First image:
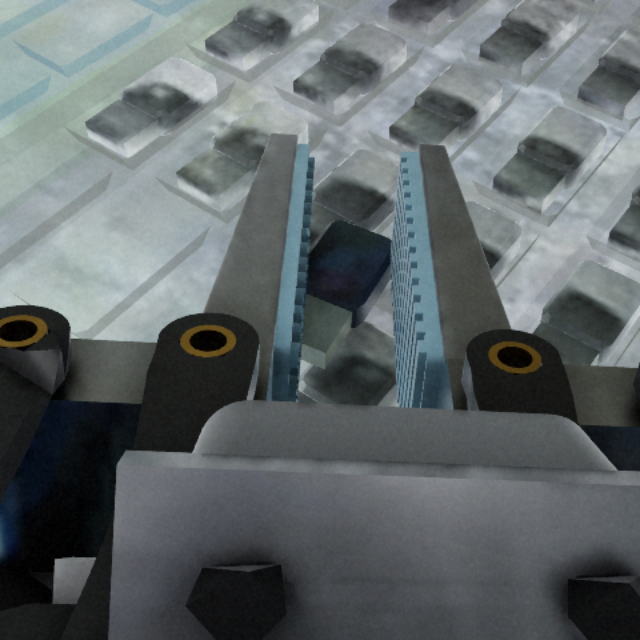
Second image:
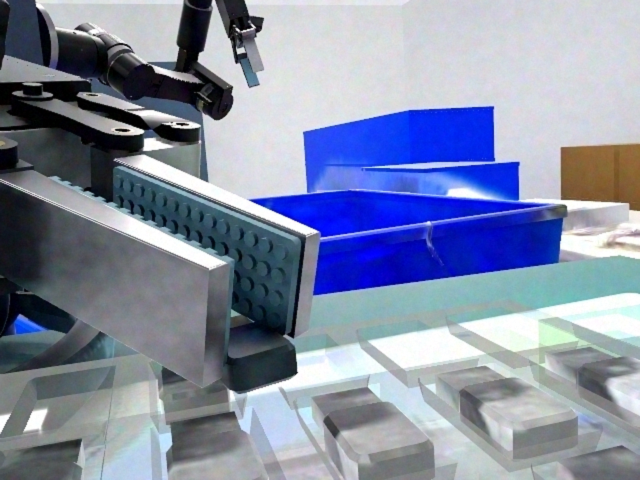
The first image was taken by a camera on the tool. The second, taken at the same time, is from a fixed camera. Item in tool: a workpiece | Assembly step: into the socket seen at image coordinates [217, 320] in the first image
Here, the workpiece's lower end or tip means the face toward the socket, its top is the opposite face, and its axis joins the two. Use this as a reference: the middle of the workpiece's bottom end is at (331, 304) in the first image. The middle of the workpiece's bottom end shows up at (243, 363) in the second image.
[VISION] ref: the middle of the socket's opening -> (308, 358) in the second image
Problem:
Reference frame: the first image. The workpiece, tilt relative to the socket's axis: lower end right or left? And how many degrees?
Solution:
left, 3.7°

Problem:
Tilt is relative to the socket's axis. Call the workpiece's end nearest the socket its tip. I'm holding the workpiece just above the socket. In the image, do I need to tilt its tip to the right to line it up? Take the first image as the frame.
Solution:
Yes

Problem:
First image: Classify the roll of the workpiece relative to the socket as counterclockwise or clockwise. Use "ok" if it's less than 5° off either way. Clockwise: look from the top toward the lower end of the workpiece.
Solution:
counterclockwise

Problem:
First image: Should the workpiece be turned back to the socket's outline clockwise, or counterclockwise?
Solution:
clockwise

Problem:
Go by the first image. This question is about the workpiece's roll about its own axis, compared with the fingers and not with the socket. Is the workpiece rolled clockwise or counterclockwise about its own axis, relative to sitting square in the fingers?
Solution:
clockwise

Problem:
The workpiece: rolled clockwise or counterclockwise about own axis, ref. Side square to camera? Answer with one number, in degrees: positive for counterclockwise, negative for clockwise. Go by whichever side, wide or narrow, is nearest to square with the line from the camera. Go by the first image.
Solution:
-23.9

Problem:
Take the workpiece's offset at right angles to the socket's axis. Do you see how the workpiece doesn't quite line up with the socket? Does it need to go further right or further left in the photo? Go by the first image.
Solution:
It needs to go further left.

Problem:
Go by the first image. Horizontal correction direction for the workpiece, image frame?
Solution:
left

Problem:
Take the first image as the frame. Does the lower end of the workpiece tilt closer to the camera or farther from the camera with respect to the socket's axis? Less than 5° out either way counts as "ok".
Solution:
ok

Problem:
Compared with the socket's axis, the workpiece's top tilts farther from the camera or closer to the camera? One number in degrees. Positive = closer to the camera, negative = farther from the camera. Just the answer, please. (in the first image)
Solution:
-0.3

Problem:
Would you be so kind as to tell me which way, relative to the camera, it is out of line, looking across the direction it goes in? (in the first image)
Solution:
Toward the camera

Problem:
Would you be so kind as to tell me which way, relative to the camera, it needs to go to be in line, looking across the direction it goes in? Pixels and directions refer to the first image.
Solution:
Away from the camera
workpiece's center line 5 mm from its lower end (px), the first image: (332, 285)
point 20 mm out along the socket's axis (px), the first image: (206, 245)
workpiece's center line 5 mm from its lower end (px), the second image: (240, 341)
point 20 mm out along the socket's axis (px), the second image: (303, 277)
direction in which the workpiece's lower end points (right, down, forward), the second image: [0.09, 0.98, 0.20]
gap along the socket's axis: 6 mm
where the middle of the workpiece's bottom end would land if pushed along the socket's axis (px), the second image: (245, 388)
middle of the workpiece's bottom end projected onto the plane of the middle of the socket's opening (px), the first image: (331, 323)

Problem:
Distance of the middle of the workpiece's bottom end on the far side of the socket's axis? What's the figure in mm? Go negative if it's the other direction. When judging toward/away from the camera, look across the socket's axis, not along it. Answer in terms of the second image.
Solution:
-15
